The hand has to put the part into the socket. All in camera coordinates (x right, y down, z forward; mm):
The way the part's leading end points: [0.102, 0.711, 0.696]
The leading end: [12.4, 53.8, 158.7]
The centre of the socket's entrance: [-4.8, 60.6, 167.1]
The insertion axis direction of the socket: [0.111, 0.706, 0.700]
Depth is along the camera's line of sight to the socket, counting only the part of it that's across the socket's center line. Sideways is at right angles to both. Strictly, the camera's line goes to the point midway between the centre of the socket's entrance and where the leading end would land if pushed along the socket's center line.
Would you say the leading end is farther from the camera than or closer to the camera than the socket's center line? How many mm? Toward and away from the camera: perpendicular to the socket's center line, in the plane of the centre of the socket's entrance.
4.4 mm closer

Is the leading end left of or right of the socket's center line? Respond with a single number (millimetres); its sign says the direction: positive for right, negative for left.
17.7

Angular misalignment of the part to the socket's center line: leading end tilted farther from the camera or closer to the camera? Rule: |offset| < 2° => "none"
none

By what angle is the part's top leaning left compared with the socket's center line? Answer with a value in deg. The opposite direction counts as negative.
-1
